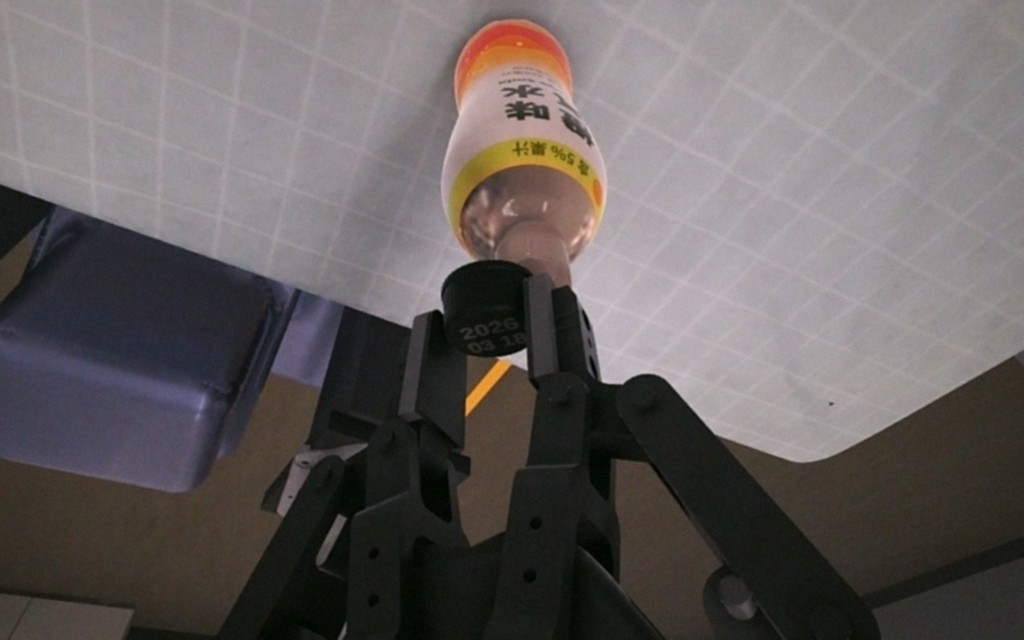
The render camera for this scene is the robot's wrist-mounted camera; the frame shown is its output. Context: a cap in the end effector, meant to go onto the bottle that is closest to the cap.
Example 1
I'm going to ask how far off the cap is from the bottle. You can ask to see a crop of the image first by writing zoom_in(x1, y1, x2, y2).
zoom_in(310, 170, 610, 470)
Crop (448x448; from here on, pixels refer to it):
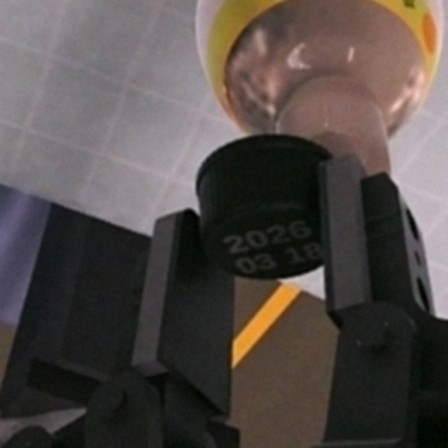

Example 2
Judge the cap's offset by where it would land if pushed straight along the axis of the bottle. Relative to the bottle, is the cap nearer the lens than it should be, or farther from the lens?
Nearer

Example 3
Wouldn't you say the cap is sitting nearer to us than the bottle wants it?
Yes

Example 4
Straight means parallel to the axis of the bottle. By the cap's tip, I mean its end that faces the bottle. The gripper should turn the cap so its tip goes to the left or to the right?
So the tip goes to the right.

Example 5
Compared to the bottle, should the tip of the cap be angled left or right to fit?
Right.

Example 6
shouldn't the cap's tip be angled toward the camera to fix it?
no

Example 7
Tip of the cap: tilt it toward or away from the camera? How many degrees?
Away, 12°

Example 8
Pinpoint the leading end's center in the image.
(269, 180)

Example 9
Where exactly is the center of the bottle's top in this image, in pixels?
(334, 176)

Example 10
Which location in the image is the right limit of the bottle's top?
(391, 173)

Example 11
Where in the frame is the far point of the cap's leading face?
(273, 221)

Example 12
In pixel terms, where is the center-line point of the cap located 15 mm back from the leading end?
(273, 240)

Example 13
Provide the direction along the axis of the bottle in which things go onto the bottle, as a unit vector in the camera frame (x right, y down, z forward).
[-0.04, -0.70, 0.72]

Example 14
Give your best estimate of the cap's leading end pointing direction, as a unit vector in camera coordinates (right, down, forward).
[-0.08, -0.82, 0.56]

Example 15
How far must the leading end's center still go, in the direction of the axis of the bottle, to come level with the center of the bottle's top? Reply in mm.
5.7 mm

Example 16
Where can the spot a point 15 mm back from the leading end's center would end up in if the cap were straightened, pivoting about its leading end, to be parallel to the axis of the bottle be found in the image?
(269, 230)

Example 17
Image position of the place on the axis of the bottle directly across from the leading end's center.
(336, 193)

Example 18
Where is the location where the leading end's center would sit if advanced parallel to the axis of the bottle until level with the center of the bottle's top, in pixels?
(268, 162)
